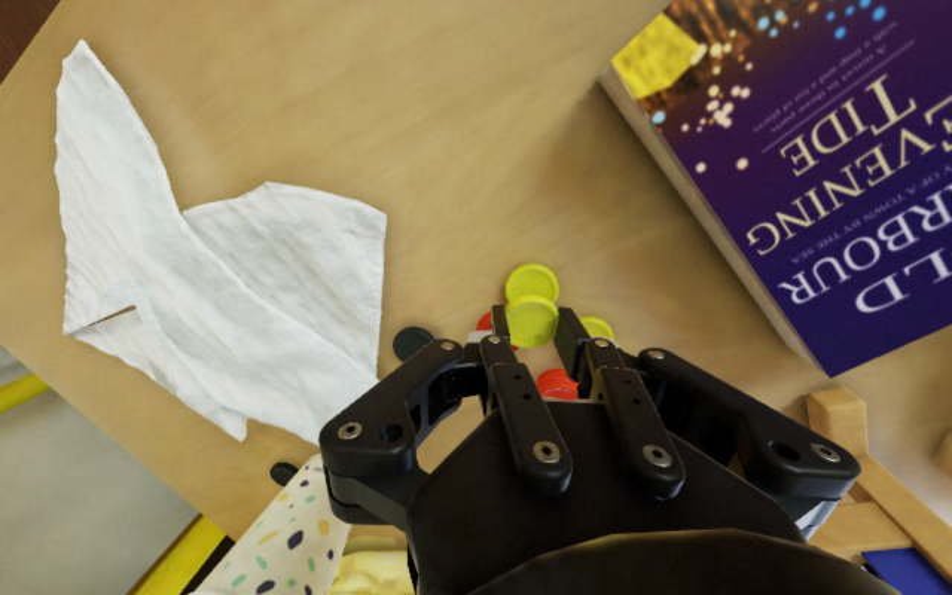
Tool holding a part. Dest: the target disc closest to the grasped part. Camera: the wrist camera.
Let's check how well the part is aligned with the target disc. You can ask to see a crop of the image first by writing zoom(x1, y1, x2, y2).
zoom(450, 220, 600, 370)
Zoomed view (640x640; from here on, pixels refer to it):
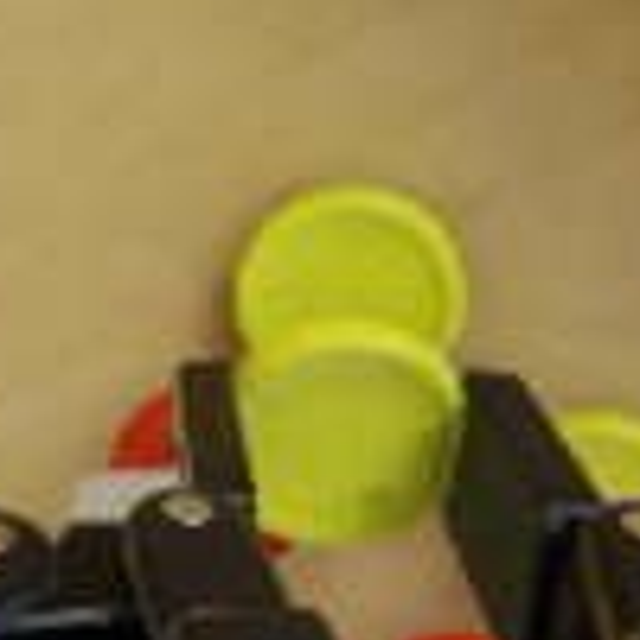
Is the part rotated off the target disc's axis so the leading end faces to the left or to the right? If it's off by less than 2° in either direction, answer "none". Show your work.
Leading end at (336, 423)
10 mm back along its center line: (346, 470)
If it were straight, that would be at (337, 463)
The difference has a component of 9.6 px to the right
At about 8.47 px/mm, that's 9.6 / 8.47 = 1.1 mm
Its tail end leans asin(1.1 / 10) = 6° that way, so its leading end points to the left
So: left
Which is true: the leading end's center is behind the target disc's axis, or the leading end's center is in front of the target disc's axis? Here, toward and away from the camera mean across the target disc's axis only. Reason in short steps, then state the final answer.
Leading end at (336, 423), target disc at (347, 304)
Gap along the axis ≈ 22.4 mm
Pushed straight on, it lands at (336, 348)
Its miss has a component of 43.2 px away from the viewer
Scale that way ≈ 6.44 px/mm
Offset = 43.2 / 6.44 = 6.7 mm
So: behind
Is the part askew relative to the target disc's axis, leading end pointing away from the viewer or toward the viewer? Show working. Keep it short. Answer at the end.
If it were straight, the part would be seen about 29° from end-on
It's seen about 35° from end-on
Its tail end leans 35 - 29 = 6° away from the viewer, so its leading end points toward the viewer
So: toward
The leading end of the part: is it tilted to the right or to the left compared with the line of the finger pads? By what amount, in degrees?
Unclear from this view: probably between 21° left and 13° right. A closer look or another angle would help.
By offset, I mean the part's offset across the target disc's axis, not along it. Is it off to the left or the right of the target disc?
left
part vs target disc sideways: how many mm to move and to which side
1.7 mm, right
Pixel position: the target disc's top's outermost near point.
(345, 196)
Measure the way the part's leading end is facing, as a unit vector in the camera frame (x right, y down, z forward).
[0.02, -0.51, 0.86]
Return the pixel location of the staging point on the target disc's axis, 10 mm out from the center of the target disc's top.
(348, 334)
